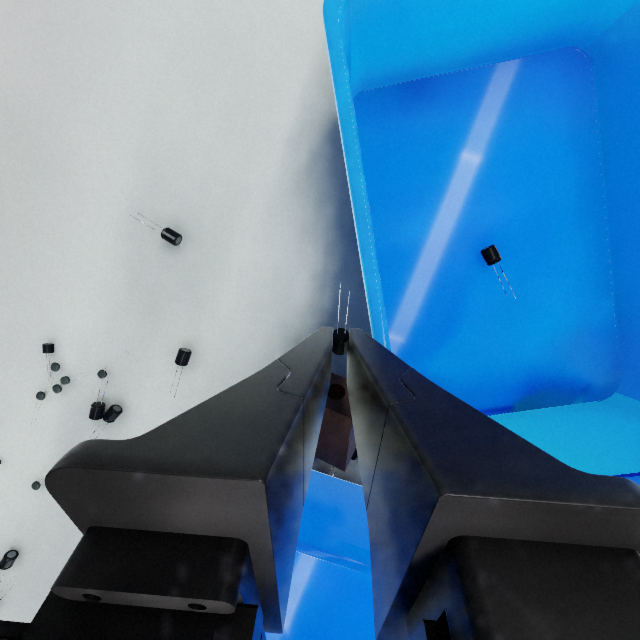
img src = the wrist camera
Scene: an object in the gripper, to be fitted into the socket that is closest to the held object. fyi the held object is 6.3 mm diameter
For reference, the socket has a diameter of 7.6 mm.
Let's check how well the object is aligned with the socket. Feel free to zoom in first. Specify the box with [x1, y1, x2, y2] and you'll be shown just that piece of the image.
[240, 250, 420, 430]
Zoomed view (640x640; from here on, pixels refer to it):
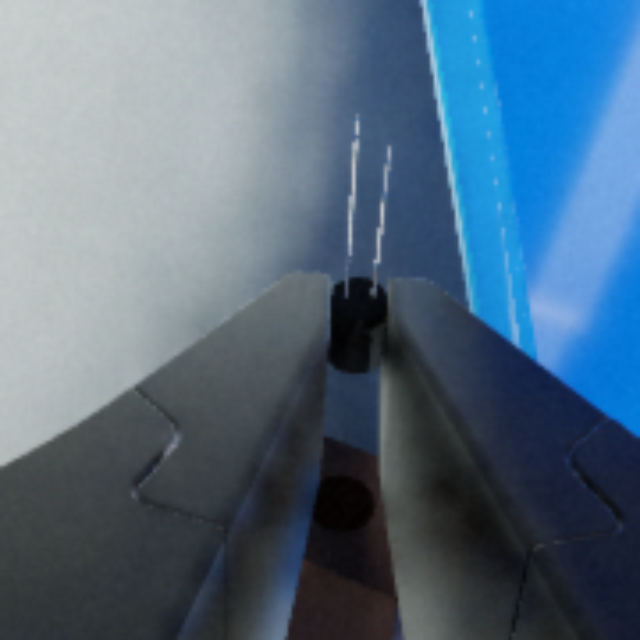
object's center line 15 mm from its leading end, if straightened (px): [362, 232]
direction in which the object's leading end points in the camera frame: [-0.01, 0.70, 0.72]
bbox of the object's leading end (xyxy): [321, 326, 386, 377]
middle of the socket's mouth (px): [340, 503]
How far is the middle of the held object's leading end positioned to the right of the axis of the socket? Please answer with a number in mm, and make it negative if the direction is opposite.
0.3
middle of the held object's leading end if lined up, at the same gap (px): [350, 362]
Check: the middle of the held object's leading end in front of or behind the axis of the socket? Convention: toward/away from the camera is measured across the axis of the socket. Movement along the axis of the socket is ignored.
behind
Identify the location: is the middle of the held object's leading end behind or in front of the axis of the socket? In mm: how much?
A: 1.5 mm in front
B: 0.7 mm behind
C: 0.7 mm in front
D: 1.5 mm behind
D
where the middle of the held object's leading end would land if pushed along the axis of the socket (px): [344, 492]
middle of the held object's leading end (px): [354, 351]
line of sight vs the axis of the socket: 38 degrees
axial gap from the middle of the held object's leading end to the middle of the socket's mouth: 21.8 mm
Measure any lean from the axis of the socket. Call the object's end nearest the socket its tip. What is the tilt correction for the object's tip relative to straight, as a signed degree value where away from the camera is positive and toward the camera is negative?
-6°
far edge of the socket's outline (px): [342, 475]
